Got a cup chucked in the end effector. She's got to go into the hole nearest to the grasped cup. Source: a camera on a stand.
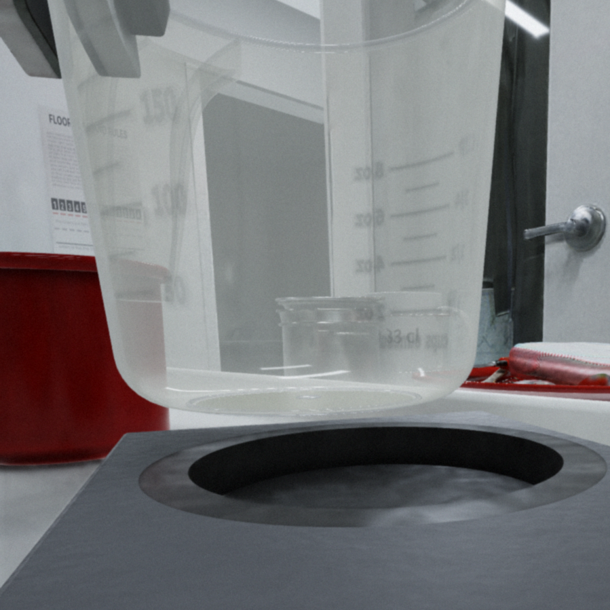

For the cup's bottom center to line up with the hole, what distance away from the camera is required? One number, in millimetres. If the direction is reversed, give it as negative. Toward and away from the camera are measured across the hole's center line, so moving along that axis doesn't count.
-4.1
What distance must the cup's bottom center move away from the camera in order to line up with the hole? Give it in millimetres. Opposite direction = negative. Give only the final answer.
-4.1
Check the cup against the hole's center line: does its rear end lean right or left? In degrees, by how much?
0.1° right
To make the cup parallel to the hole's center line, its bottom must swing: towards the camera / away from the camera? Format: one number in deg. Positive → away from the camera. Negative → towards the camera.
0.8
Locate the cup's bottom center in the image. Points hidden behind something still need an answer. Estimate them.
(308, 402)
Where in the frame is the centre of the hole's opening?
(381, 455)
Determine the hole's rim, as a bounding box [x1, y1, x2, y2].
[188, 426, 563, 508]
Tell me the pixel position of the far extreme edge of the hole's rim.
(372, 427)
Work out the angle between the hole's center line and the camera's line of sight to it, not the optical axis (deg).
78.0
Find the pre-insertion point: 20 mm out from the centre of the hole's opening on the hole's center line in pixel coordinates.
(378, 356)
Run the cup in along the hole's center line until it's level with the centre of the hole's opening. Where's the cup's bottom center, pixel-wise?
(311, 453)
